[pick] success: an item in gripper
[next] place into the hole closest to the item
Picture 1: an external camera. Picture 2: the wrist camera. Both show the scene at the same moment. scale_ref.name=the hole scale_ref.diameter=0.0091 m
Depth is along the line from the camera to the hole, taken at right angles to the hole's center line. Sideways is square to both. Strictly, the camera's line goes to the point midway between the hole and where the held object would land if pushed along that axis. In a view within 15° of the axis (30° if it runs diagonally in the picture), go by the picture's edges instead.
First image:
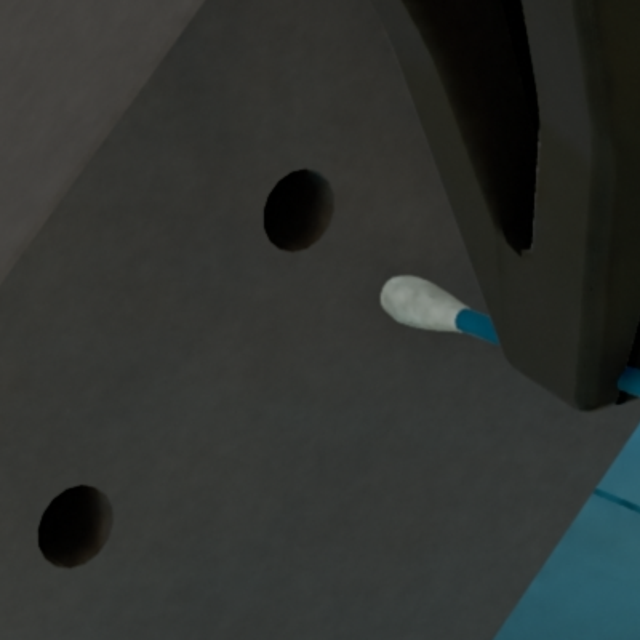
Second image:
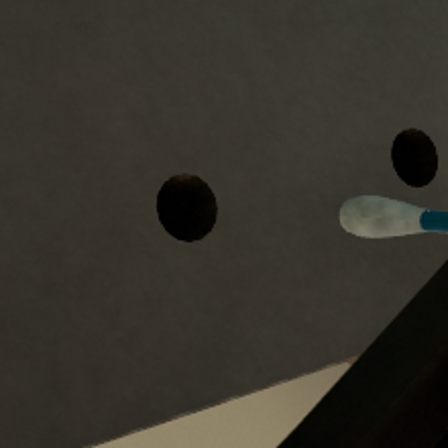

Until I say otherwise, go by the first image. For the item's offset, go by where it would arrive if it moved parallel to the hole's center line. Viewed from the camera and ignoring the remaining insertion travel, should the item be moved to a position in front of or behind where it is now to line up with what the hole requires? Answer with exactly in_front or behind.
behind
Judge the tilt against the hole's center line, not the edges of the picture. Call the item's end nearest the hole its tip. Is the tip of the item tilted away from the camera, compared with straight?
Yes
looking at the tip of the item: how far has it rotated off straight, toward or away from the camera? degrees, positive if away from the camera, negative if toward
+10°
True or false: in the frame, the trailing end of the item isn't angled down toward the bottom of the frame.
True
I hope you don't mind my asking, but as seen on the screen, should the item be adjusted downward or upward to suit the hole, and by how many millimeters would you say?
Upward, 4 mm
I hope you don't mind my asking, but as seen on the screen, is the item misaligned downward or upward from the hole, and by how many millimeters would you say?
Downward, 4 mm
